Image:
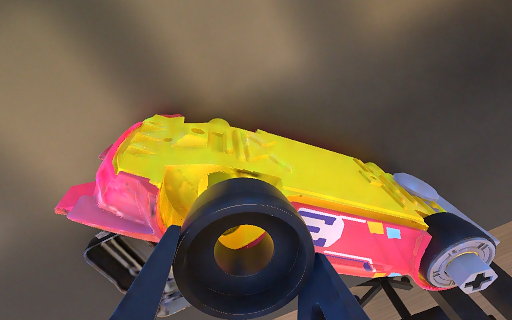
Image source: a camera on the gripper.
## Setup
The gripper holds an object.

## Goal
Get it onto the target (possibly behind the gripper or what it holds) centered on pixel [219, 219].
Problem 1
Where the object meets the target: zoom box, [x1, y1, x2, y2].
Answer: [180, 150, 350, 320]
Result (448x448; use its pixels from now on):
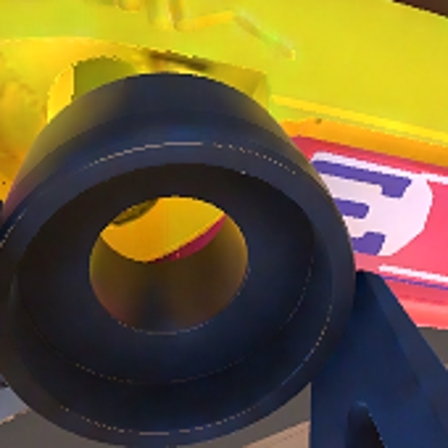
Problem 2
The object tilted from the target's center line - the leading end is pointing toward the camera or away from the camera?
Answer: away
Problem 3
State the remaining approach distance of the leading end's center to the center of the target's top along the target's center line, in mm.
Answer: 5.9 mm
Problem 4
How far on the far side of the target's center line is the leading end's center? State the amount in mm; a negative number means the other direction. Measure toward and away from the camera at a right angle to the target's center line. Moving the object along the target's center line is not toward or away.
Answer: -0.1
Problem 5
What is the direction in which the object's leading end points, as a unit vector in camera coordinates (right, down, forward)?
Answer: [-0.13, -0.32, 0.94]
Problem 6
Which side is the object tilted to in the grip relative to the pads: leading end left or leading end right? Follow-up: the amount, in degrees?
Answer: 0°
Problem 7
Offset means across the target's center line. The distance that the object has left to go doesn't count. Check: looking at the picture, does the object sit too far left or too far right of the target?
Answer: Too far right
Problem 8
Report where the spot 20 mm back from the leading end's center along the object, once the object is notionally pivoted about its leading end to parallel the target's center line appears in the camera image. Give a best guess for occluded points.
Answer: [174, 309]
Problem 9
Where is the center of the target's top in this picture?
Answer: [104, 183]
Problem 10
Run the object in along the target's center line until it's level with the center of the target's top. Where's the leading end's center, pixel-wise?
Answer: [157, 178]
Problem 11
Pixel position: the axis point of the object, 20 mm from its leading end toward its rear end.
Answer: [172, 291]
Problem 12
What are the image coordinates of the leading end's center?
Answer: [161, 202]
